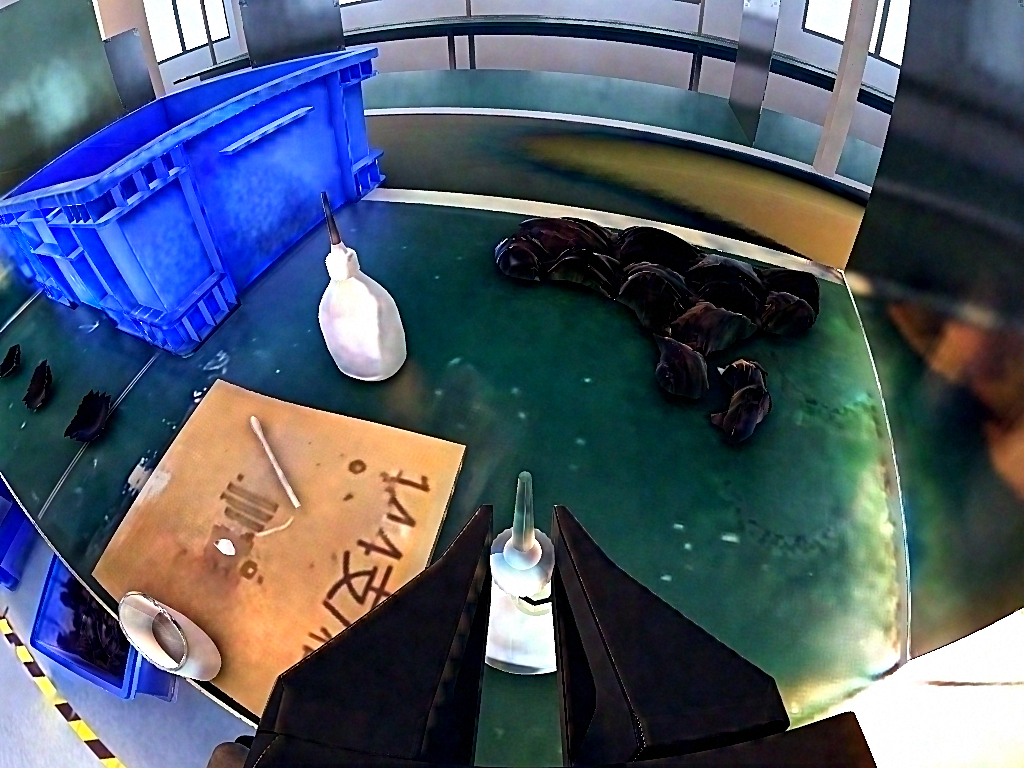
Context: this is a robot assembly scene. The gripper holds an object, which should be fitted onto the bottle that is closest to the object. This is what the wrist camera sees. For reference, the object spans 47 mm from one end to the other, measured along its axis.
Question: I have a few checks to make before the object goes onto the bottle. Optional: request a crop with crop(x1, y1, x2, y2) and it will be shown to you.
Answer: crop(450, 480, 600, 630)
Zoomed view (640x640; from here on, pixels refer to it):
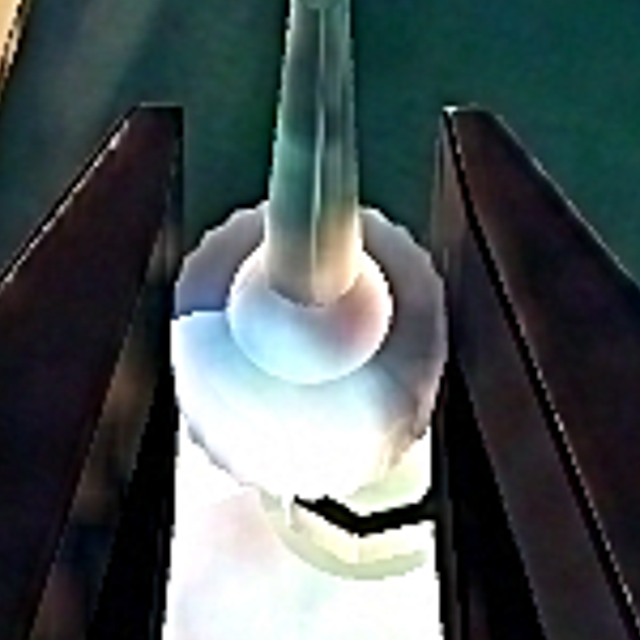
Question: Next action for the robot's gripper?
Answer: Shift the object 4.3 mm to the right and 3.1 mm toward the viewer. Then slide it straight on.
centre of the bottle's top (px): (372, 443)
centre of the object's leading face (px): (306, 376)
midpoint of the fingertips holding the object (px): (308, 182)
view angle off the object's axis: 20°
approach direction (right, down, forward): [0.01, 0.66, 0.75]
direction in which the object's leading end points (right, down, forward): [0.01, 0.68, 0.73]
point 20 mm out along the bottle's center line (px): (385, 339)
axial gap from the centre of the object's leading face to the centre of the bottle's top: 3.3 mm
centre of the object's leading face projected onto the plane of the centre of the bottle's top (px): (306, 392)
